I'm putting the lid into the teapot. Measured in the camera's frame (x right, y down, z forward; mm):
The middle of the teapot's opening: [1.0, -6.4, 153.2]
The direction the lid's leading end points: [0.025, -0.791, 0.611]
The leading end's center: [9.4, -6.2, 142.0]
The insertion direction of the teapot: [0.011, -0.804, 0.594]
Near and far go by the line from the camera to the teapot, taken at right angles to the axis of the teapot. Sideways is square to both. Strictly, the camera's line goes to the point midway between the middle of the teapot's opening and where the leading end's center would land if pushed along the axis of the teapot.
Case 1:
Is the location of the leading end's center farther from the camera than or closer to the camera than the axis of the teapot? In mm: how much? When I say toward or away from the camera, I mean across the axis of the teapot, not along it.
8.5 mm closer

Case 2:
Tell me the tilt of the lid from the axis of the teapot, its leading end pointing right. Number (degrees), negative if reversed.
1

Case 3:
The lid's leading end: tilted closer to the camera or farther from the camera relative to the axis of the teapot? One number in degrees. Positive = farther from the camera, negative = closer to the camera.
1

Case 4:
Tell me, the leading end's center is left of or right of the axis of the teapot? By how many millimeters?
8.7 mm right
